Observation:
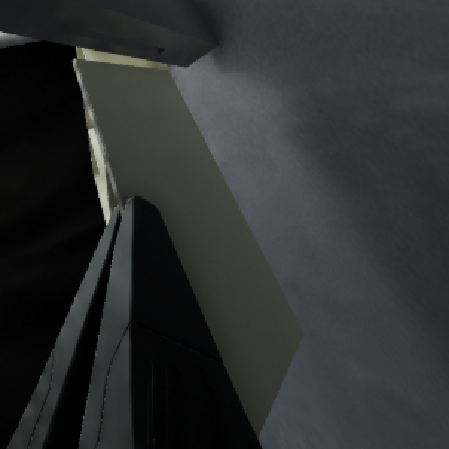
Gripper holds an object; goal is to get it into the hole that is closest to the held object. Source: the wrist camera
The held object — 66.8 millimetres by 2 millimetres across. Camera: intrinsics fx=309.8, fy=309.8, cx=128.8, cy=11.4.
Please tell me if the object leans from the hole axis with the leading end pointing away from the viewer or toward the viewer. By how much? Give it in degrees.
toward, 1°

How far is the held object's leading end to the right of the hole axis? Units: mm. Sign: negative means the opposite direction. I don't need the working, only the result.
0.4

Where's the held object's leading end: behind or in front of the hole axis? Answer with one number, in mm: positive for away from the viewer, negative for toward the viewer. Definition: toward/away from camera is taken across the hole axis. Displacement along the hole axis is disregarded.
6.3
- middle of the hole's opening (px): (118, 40)
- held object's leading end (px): (127, 66)
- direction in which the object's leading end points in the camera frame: [-0.37, -0.75, 0.55]
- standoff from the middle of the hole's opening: 11.5 mm
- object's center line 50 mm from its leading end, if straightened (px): (166, 176)
